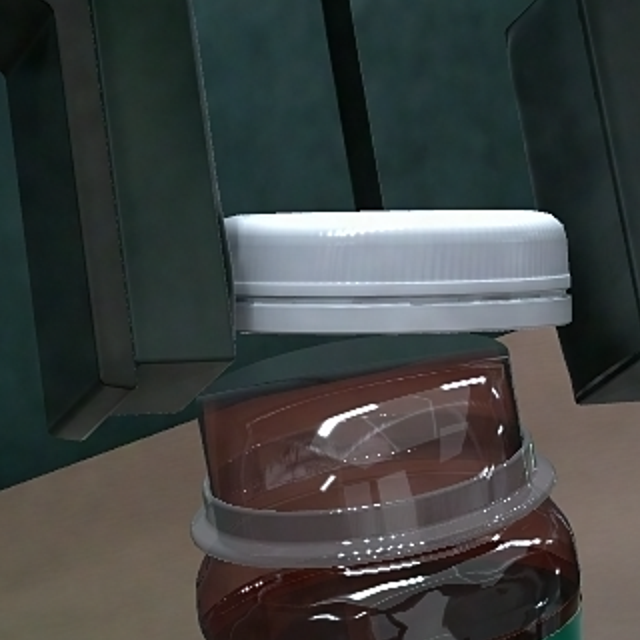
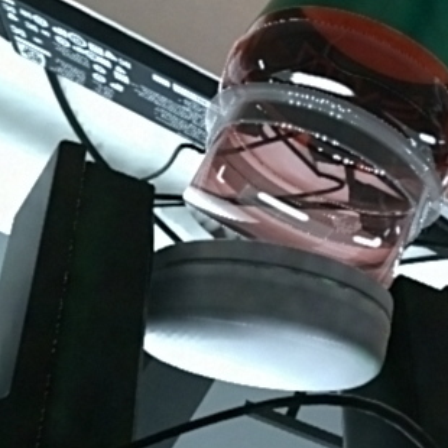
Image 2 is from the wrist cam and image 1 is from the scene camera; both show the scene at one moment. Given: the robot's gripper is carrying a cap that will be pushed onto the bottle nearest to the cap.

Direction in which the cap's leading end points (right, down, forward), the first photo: [0.02, 1.00, 0.04]
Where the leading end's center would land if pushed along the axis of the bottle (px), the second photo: (283, 255)
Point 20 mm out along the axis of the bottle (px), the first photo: (323, 201)
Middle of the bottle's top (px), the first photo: (351, 376)
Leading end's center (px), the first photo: (387, 325)
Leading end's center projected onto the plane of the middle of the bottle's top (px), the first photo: (396, 379)

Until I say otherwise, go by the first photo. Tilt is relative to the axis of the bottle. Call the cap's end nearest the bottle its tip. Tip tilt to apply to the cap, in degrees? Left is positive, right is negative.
-8°
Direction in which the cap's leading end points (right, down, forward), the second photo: [0.13, -0.90, 0.42]
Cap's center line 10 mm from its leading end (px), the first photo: (386, 233)
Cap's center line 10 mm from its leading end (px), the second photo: (258, 349)
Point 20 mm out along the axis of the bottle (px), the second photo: (234, 358)
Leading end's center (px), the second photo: (268, 288)
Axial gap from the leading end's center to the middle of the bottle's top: 6.1 mm

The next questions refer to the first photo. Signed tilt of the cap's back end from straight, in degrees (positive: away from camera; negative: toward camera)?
+11°

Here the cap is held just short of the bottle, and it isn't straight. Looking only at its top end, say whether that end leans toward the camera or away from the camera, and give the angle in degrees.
Away from the camera, 11°
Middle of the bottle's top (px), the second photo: (286, 242)

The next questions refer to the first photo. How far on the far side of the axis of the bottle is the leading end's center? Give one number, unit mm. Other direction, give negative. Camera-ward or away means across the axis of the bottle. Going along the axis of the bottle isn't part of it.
-4.4

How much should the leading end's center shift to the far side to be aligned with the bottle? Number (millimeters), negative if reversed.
4.4

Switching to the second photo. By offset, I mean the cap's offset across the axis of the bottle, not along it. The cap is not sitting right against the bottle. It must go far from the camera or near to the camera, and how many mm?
Near to the camera, by 6.5 mm.

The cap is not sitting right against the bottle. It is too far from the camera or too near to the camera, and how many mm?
Too far from the camera, by 6.5 mm.
